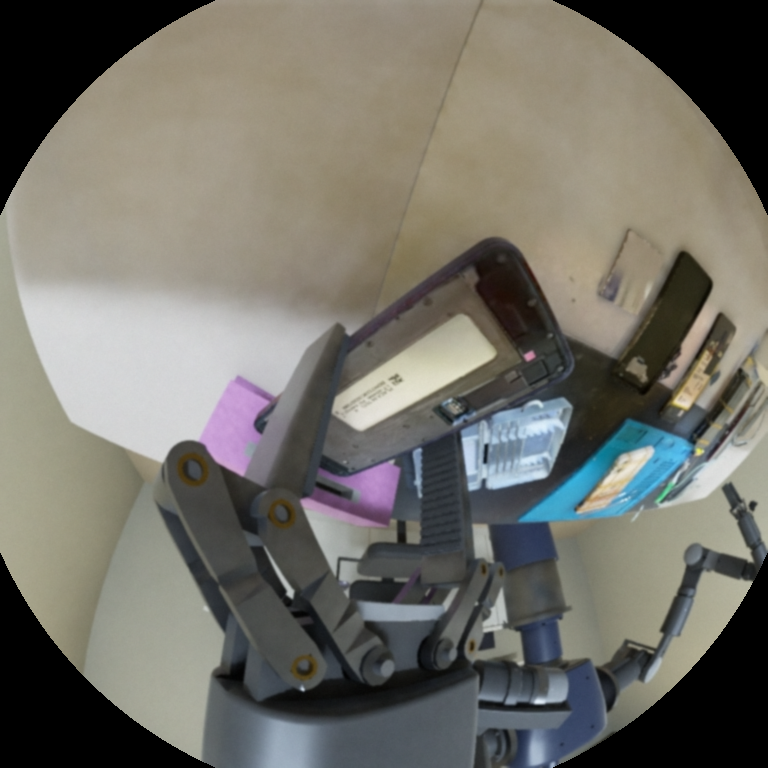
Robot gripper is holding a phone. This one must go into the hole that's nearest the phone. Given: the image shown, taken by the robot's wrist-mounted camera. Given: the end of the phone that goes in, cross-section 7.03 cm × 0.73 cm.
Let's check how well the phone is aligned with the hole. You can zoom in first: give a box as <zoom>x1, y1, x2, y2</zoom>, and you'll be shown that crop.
<zoom>100, 190, 560, 650</zoom>
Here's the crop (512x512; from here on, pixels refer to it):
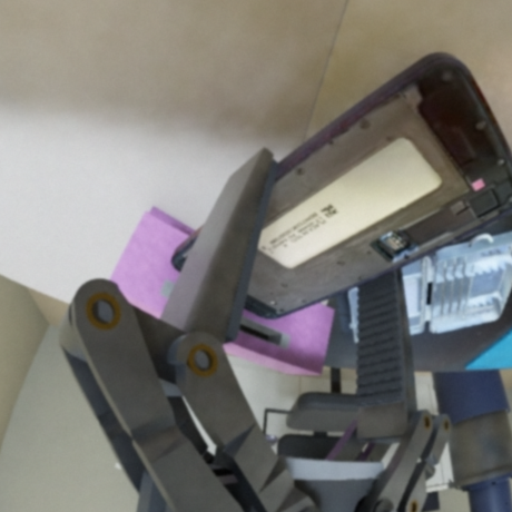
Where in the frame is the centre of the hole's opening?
[229, 318]
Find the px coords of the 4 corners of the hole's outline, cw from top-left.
[175, 284], [282, 333], [279, 345], [169, 298]
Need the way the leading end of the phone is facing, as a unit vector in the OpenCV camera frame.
[-0.74, 0.45, 0.51]
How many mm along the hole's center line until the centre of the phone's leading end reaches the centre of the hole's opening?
7.7 mm
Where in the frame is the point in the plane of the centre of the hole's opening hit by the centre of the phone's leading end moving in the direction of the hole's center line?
[216, 293]
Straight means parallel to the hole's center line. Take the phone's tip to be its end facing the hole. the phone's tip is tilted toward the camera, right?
yes
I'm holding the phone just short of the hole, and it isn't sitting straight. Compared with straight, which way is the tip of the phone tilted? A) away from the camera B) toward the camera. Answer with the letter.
B
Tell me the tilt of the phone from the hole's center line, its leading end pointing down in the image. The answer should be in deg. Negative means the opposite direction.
3
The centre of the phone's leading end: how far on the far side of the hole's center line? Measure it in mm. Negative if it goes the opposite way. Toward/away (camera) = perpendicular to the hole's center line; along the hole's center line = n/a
-1.8
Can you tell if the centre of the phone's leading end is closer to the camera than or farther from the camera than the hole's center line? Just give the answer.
closer
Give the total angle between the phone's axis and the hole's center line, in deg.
15°
